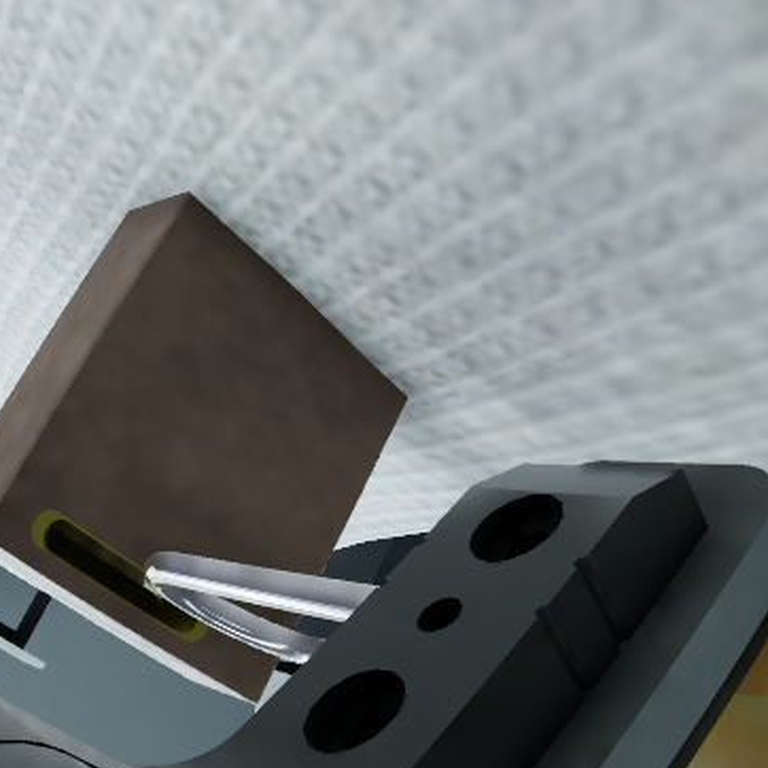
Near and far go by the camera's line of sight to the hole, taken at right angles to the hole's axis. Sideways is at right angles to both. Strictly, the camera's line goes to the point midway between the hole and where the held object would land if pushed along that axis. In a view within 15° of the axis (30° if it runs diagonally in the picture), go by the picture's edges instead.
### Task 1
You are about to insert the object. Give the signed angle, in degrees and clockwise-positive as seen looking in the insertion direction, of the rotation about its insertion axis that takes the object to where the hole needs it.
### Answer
+2°
